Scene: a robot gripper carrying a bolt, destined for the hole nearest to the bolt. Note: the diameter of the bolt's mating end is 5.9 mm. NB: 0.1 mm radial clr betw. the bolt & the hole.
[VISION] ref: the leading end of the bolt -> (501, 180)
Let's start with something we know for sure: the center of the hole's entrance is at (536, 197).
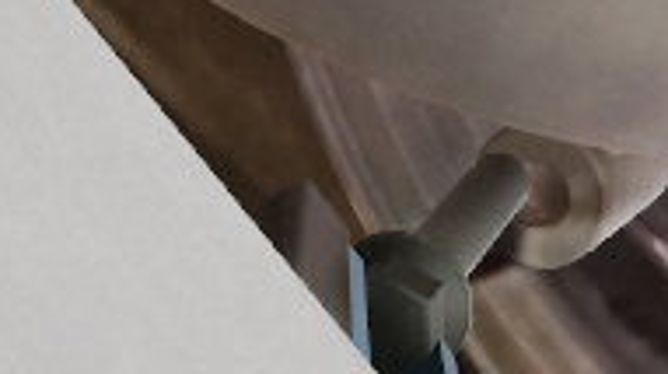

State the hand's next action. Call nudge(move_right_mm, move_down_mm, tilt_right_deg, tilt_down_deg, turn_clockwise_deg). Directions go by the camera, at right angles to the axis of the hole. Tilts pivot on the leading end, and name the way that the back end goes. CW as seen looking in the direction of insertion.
nudge(-0.5, 4.5, -6, -4, 0)

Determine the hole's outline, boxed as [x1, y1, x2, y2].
[506, 166, 566, 228]

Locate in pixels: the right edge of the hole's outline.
(567, 199)

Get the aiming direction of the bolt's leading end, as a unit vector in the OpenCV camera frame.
[0.15, -0.28, 0.95]

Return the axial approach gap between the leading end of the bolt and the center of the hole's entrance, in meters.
0.0118

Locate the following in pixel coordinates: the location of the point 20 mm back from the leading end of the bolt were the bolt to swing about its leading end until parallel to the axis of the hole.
(424, 231)
